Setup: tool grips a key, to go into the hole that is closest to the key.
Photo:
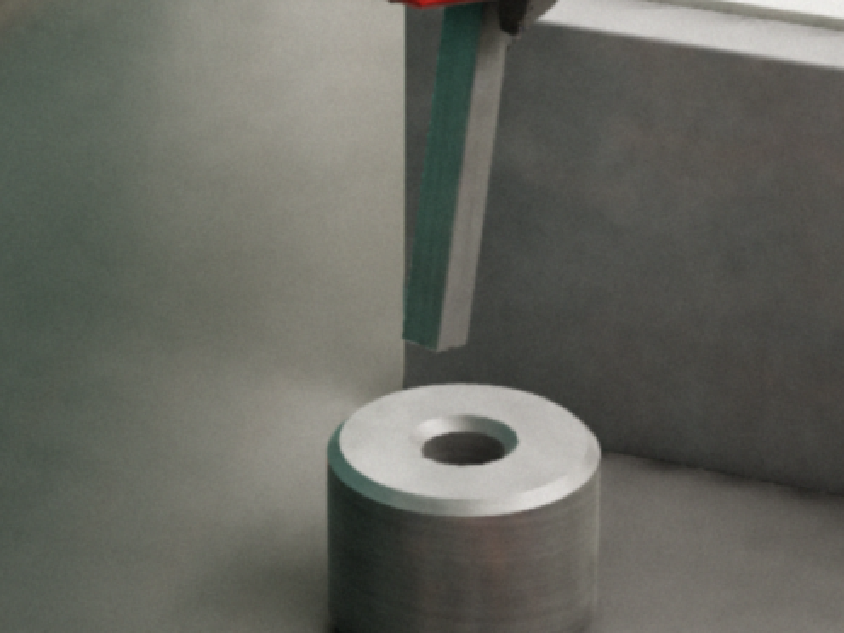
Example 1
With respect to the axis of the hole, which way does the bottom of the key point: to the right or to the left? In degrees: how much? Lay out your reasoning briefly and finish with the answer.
Bottom at [433, 342]
50 mm back along its center line: [474, 40]
If it were straight, that would be at [435, 52]
The difference has a component of 38.5 px to the right
At about 6.42 px/mm, that's 38.5 / 6.42 = 6.0 mm
Its back end leans asin(6.0 / 50) = 7° that way, so its bottom points to the left
Answer: 7 degrees left
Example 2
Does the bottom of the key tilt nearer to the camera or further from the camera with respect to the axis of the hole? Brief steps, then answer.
If it were straight, the key would be seen about 64° from end-on
It's seen about 73° from end-on
Its back end leans 73 - 64 = 9° further from the camera, so its bottom points nearer to the camera
Answer: Nearer
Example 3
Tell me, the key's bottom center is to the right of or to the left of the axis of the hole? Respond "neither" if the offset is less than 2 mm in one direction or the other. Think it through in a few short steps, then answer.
Bottom at [433, 342], hole at [463, 440]
Gap along the axis ≈ 15.7 mm
Pushed straight in, it lands at [433, 430]
Its miss has a component of 30.6 px to the left
Scale that way ≈ 6.21 px/mm
Offset = 30.6 / 6.21 = 4.9 mm
Answer: Left
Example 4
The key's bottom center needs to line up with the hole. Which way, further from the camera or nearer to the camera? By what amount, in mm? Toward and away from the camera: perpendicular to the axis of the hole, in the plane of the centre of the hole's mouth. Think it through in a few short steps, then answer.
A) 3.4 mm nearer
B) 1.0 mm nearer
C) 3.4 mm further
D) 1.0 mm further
Bottom at [433, 342], hole at [463, 440]
Gap along the axis ≈ 15.7 mm
Pushed straight in, it lands at [433, 430]
Its miss has a component of 9.7 px further from the camera
Scale that way ≈ 2.87 px/mm
Offset = 9.7 / 2.87 = 3.4 mm
Answer: A
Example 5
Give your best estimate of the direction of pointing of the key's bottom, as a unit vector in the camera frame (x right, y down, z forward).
[-0.13, 0.95, 0.28]
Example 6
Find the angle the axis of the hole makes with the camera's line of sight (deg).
62
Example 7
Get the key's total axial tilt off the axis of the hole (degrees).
11
